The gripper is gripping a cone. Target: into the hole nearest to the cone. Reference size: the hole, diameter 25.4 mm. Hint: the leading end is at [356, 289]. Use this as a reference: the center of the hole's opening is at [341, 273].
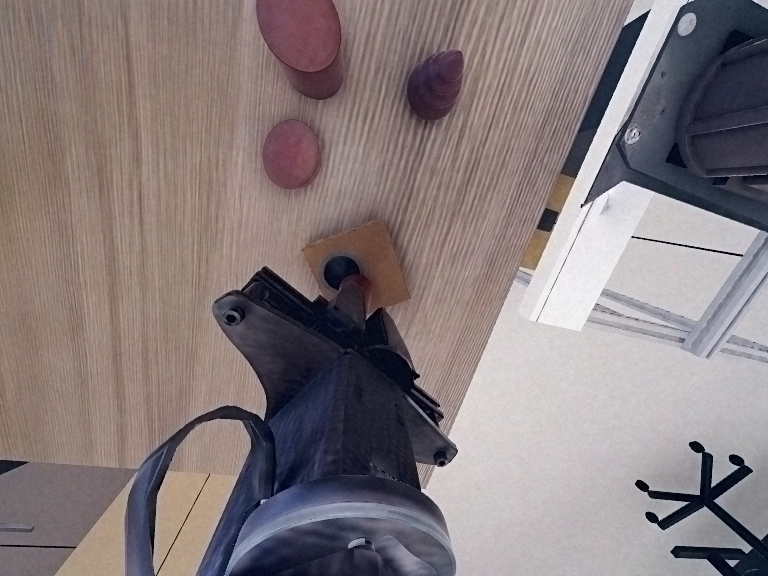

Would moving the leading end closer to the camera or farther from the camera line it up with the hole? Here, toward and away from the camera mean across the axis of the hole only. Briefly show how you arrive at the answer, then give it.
Leading end at [356, 289], hole at [341, 273]
Gap along the axis ≈ 0.4 mm
Pushed straight in, it lands at [356, 289]
Its miss has a component of 15.1 px farther from the camera
Scale that way ≈ 1.32 px/mm
Offset = 15.1 / 1.32 = 11.4 mm
=> closer

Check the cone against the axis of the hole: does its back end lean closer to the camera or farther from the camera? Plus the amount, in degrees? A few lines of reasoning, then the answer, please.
Leading end at [356, 289]
50 mm back along its center line: [357, 318]
If it were straight, that would be at [356, 320]
The difference has a component of 1.2 px closer to the camera
At about 1.65 px/mm, that's 1.2 / 1.65 = 0.7 mm
Its back end leans asin(0.7 / 50) = 1° that way, so its leading end points farther from the camera
=> closer, 1 degree

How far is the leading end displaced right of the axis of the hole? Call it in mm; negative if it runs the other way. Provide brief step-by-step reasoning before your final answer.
Leading end at [356, 289], hole at [341, 273]
Gap along the axis ≈ 0.4 mm
Pushed straight in, it lands at [356, 289]
Its miss has a component of 15.3 px right
Scale that way ≈ 1.4 px/mm
Offset = 15.3 / 1.4 = 10.9 mm
=> 10.9
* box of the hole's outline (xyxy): [323, 256, 359, 290]
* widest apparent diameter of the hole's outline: 36 px
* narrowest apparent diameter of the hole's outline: 34 px
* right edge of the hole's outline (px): [359, 274]
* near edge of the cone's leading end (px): [357, 273]
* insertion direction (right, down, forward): [-0.10, -0.32, 0.94]
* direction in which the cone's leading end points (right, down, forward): [-0.12, -0.31, 0.94]
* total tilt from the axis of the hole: 1 degree
